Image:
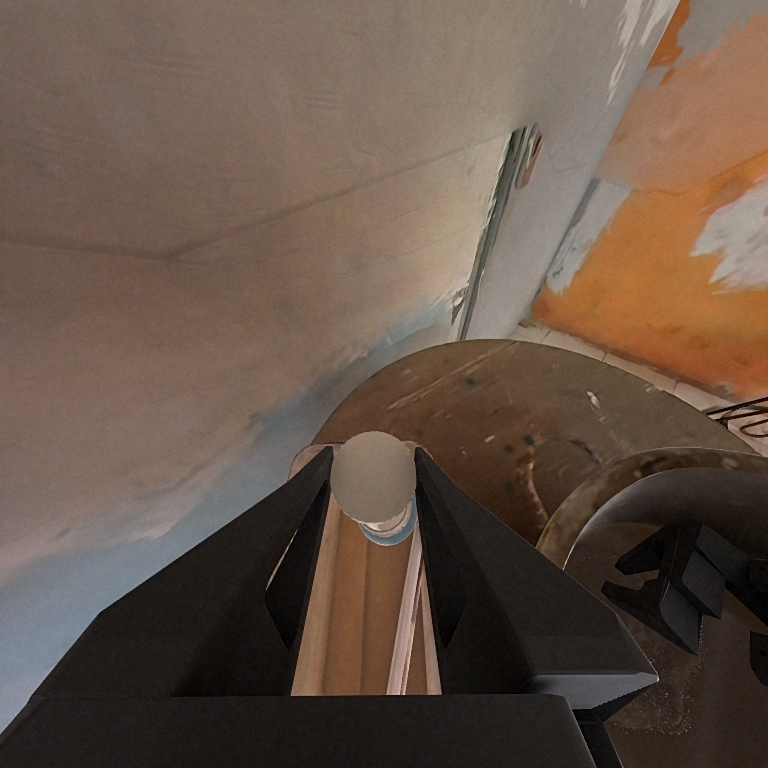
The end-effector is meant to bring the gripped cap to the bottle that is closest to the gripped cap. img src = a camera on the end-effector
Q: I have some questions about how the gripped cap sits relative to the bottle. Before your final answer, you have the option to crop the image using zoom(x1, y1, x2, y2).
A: zoom(280, 430, 440, 590)
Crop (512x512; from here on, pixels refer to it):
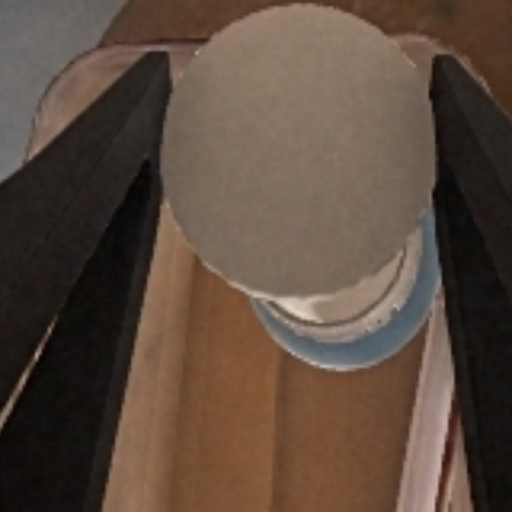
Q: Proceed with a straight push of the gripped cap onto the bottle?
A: Not yet. Swing the gripped cap's rear end 7° left, pivoting on its leading end. Shift the gripped cap 7 mm down in the image. Then slide it straight on.
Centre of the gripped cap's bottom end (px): (300, 154)
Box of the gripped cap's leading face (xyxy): [171, 33, 426, 303]
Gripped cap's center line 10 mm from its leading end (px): (299, 139)
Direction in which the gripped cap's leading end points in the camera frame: [-0.03, 0.57, 0.82]
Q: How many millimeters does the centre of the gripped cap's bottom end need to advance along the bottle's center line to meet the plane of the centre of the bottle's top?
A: Unclear from nearly end-on: probably 25 to 42 mm. A look from the side would help.
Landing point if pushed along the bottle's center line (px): (324, 191)
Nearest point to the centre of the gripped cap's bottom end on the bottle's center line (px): (299, 200)
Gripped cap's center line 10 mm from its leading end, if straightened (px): (291, 141)
